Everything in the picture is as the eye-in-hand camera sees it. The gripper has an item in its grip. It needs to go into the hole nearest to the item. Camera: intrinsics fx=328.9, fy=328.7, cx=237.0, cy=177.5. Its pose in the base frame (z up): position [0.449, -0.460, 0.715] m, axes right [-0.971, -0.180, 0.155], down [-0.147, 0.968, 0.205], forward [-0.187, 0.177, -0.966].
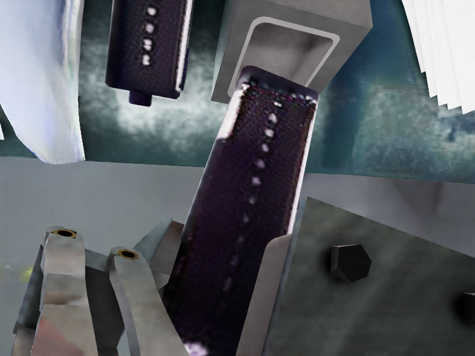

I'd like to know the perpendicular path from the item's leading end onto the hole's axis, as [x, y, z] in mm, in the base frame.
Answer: [-4.5, -4.9, 7.4]
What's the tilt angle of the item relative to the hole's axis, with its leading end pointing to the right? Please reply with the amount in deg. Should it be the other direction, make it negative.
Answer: 11.2
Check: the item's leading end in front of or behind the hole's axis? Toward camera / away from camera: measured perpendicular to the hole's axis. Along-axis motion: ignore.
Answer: behind
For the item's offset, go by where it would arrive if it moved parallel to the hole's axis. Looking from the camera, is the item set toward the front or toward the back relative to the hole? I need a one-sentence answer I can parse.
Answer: It is set toward the back.
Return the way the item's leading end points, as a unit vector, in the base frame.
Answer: [-0.21, -0.79, -0.57]
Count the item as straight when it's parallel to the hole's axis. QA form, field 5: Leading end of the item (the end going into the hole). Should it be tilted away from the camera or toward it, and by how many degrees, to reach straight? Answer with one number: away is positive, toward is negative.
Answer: -5.9°
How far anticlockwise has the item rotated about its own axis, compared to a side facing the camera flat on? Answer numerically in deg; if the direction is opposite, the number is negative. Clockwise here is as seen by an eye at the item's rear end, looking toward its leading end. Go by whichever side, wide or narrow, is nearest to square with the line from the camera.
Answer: -8.3
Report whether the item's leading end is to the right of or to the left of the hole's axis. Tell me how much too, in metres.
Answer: left, 0.007 m
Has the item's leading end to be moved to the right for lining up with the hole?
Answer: yes
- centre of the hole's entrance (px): [276, 70]
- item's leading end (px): [264, 111]
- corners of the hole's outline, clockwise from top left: [257, 19], [335, 39], [289, 107], [229, 95]
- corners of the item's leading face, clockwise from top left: [246, 60], [321, 91], [278, 148], [221, 126]
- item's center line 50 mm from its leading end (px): [245, 173]
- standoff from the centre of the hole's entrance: 0.028 m
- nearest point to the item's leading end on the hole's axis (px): [275, 104]
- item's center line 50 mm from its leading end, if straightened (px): [261, 179]
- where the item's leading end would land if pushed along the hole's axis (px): [265, 77]
